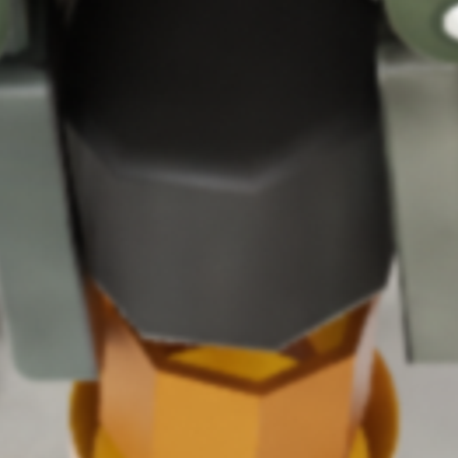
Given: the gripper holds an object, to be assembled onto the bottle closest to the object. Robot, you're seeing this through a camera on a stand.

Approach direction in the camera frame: [-0.07, 0.56, 0.83]
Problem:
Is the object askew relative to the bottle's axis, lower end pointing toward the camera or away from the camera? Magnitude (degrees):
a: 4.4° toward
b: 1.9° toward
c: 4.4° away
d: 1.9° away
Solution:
a
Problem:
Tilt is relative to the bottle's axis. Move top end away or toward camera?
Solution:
toward
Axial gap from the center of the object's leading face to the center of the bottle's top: 6.2 mm
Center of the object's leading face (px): (243, 231)
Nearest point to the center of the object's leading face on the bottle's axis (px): (247, 235)
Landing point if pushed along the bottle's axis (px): (239, 277)
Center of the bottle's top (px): (244, 281)
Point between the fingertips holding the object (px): (252, 279)
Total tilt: 8.6°
